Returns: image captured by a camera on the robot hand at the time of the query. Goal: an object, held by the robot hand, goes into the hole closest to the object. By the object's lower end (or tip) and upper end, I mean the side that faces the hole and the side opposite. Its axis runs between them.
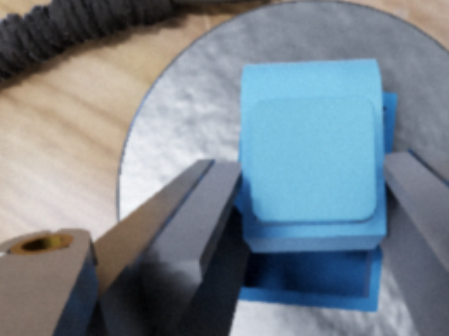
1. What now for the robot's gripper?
Swing the object's upper end 3° down in the image, pivoting on its lower end. Roll it 6° clockwise, as seen from its upper end. Move the object 7.8 mm down in the image. Then slide it straight in.
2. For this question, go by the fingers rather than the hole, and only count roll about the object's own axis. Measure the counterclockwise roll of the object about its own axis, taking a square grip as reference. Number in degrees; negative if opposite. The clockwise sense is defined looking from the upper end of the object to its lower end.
-1
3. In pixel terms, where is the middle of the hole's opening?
(310, 197)
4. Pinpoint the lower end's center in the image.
(311, 161)
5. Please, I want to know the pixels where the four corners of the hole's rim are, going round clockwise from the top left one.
(252, 97), (386, 106), (368, 298), (236, 286)
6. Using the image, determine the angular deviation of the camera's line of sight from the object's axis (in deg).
20
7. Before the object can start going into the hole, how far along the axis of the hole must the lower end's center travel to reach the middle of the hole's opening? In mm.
Hard to tell when looking along the axis: roughly 0 to 12 mm. A side view would help.
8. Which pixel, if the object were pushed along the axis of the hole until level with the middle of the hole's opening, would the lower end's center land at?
(311, 169)
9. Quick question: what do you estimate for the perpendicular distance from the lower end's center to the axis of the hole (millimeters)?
7.8
